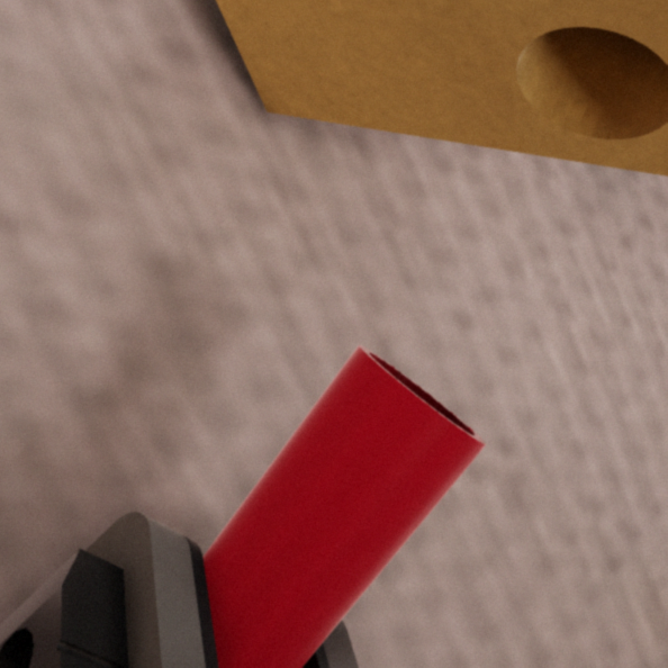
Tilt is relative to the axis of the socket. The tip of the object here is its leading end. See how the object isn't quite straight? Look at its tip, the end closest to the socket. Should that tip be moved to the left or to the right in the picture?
Left
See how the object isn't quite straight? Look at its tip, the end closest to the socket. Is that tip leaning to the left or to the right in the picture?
Right
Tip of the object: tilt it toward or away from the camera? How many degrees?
Away, 24°
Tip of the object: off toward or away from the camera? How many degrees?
Toward, 24°
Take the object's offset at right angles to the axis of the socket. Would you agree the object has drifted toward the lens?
No
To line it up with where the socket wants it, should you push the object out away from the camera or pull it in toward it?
Pull in
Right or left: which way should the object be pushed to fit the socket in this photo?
It should be pushed to the right.
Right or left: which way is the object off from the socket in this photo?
It's off to the left.
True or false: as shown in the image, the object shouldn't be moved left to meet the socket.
True
